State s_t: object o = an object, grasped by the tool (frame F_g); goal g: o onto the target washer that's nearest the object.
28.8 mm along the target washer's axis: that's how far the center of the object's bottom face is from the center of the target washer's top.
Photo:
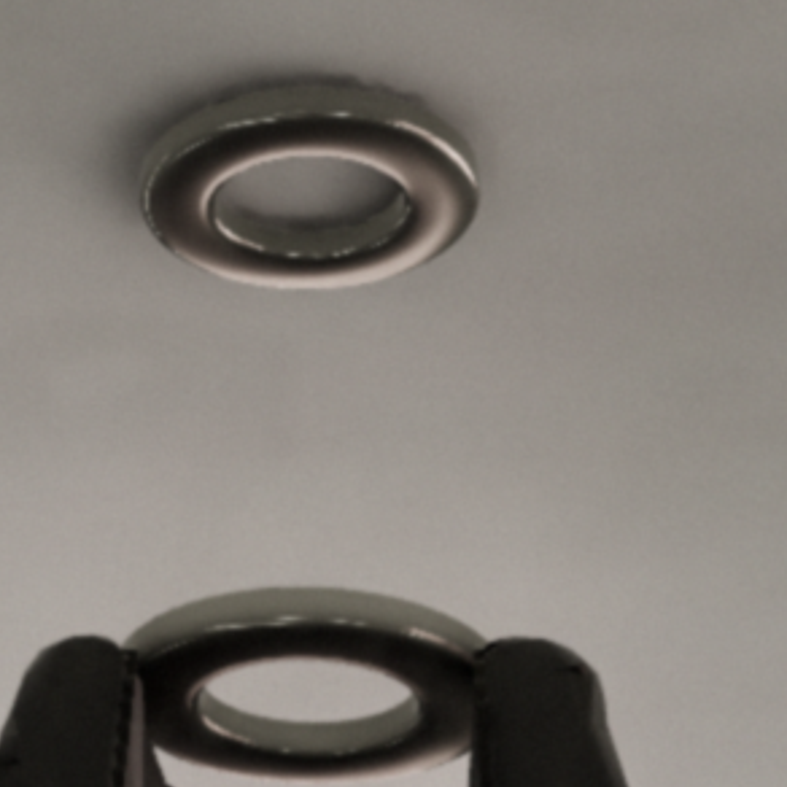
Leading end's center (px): [308, 676]
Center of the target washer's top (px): [309, 211]
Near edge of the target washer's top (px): [308, 115]
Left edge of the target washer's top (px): [138, 214]
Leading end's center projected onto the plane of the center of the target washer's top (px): [304, 186]

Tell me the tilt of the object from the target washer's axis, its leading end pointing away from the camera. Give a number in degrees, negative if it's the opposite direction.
7

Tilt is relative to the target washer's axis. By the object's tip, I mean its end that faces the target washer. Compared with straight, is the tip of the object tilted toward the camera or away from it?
The tip is tilted 7° away from the camera.

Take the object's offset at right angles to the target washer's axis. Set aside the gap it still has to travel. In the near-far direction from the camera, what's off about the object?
It's too near the camera.

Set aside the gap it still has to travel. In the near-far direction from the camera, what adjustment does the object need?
Move it farther from the camera.
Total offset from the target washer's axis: 3 mm
